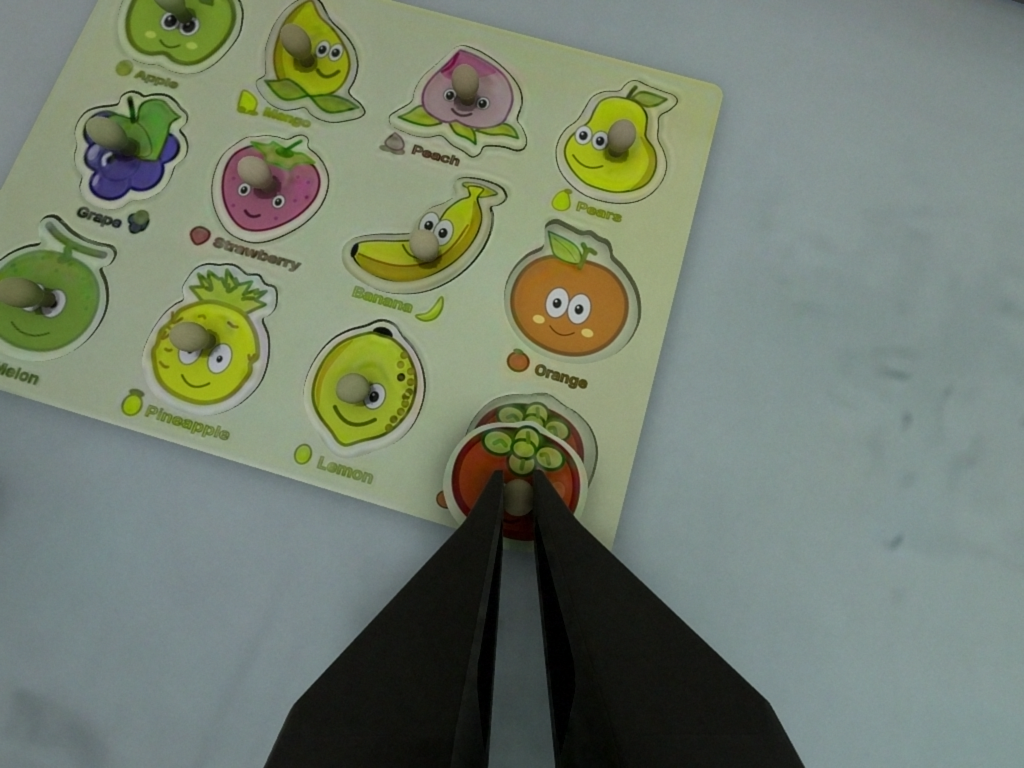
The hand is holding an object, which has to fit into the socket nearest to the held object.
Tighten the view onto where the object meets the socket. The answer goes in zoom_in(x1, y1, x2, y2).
zoom_in(380, 310, 660, 590)
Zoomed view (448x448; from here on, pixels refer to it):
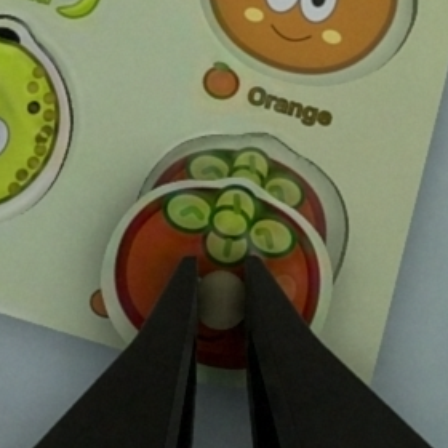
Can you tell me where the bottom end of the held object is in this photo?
(216, 274)
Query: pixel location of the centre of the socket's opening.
(240, 228)
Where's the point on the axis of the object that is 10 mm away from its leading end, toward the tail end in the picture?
(216, 284)
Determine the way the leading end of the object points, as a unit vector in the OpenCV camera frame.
[0.00, 0.11, 0.99]
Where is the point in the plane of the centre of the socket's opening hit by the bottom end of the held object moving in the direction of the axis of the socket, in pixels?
(216, 270)
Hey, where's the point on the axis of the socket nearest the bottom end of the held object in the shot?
(242, 231)
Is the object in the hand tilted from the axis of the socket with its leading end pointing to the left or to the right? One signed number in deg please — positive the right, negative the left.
+1
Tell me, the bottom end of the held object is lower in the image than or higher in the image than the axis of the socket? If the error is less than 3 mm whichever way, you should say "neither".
lower
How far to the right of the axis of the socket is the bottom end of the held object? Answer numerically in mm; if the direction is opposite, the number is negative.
-6.2
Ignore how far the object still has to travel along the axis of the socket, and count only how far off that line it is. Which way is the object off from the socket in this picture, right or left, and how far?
Left, 6.2 mm
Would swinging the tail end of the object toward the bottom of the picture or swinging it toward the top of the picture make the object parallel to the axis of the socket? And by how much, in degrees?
0°
